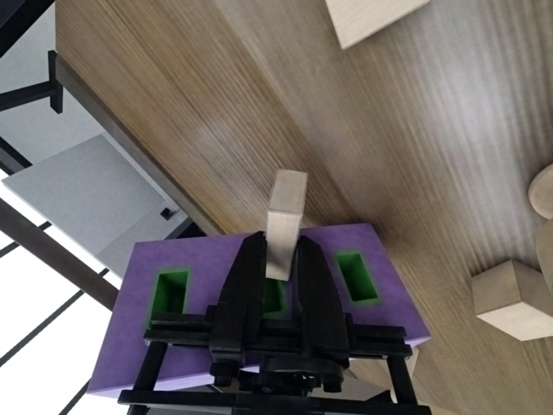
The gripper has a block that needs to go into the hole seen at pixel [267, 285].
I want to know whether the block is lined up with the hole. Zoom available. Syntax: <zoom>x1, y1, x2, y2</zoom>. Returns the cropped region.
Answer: <zoom>150, 130, 380, 360</zoom>
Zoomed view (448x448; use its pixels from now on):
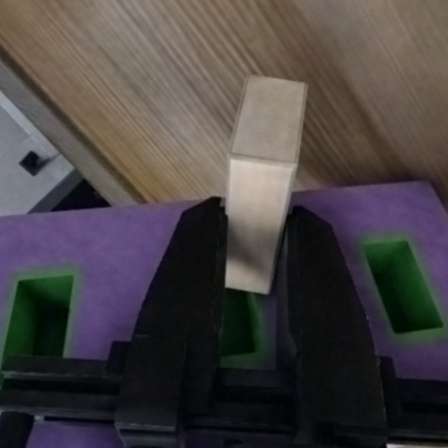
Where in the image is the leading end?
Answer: x=252, y=251
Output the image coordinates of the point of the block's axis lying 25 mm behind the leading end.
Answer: x=258, y=206
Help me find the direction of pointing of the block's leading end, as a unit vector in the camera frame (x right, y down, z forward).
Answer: [-0.06, 0.68, 0.73]
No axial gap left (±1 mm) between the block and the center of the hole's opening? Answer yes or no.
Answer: yes
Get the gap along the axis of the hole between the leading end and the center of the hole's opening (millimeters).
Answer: 0.4 mm
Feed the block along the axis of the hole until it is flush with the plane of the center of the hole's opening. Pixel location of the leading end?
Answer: x=252, y=251
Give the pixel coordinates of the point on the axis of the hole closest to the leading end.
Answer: x=229, y=303
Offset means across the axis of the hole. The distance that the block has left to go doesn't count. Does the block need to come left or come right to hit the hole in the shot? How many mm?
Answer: Left, 5.8 mm
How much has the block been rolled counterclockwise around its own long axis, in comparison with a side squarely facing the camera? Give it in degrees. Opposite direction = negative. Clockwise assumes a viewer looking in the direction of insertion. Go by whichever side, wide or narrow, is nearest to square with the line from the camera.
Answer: -2
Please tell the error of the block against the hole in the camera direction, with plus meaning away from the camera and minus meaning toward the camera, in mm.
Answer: +18.4 mm
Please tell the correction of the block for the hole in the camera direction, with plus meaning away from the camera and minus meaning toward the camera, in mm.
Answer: -18.4 mm
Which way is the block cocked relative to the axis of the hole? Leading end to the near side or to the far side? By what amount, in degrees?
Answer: 0°
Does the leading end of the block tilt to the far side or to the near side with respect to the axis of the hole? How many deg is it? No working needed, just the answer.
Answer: 0°
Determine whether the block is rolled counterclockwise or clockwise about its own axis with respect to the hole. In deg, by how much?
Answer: clockwise, 17°
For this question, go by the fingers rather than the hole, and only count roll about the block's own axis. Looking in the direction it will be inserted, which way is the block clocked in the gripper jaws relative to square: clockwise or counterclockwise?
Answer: Clockwise
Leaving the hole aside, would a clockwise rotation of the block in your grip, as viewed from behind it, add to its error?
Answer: Yes
